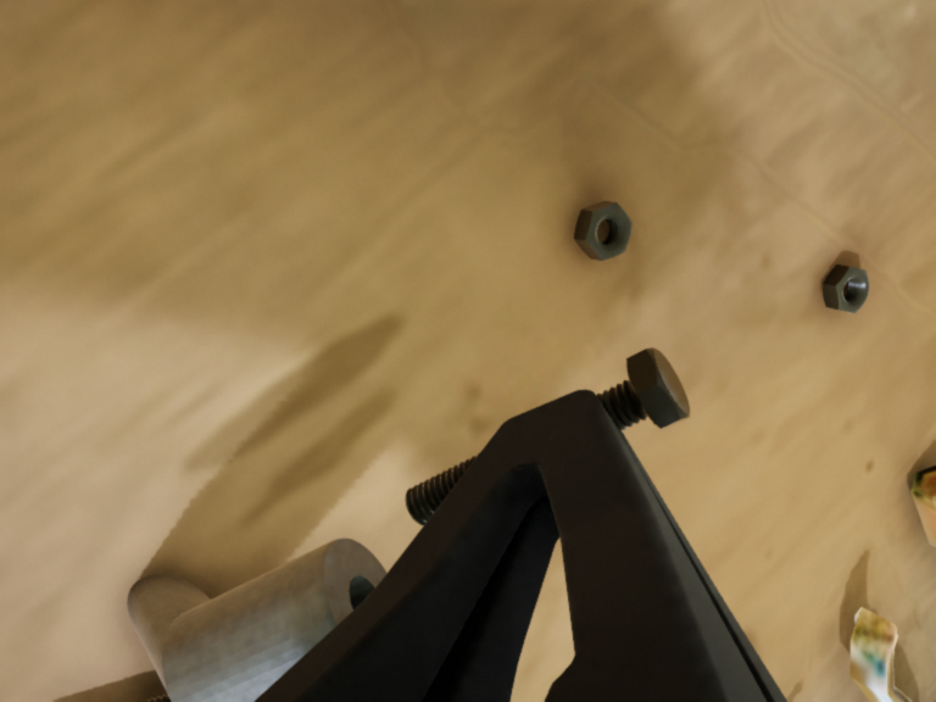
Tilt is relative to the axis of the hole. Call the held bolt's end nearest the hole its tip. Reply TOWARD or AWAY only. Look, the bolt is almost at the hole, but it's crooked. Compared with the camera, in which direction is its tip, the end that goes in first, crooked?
AWAY

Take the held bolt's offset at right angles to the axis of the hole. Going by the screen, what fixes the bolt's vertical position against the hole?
Bring it lower
